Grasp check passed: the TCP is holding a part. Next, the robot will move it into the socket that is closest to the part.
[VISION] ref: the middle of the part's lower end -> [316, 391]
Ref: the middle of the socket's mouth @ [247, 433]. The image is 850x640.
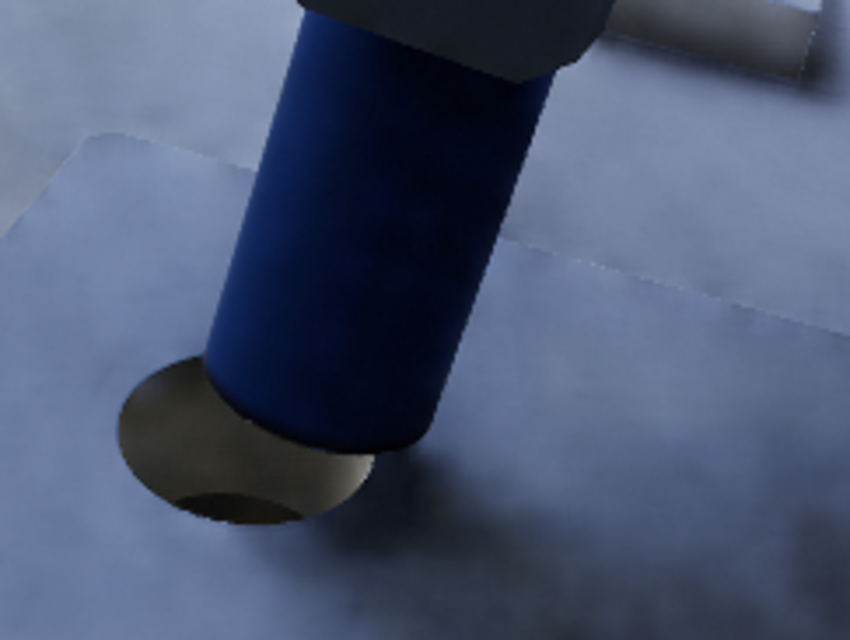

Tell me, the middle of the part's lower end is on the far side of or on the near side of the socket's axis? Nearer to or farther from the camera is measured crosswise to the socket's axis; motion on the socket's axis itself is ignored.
near side
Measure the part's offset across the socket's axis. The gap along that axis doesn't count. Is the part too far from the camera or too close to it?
Too close to the camera, by 1.3 mm.
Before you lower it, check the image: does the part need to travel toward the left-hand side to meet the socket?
Yes
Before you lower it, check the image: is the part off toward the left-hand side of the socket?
No
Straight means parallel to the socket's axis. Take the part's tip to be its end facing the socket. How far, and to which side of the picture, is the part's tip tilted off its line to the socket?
8° to the left
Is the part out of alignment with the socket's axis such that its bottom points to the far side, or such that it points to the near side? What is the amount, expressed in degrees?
near side, 10°
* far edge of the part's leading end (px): [319, 335]
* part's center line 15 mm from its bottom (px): [381, 191]
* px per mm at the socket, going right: 14.8
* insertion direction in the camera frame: [-0.16, 0.83, 0.54]
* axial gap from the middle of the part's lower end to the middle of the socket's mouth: 5.5 mm
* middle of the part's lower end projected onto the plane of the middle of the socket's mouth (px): [306, 454]
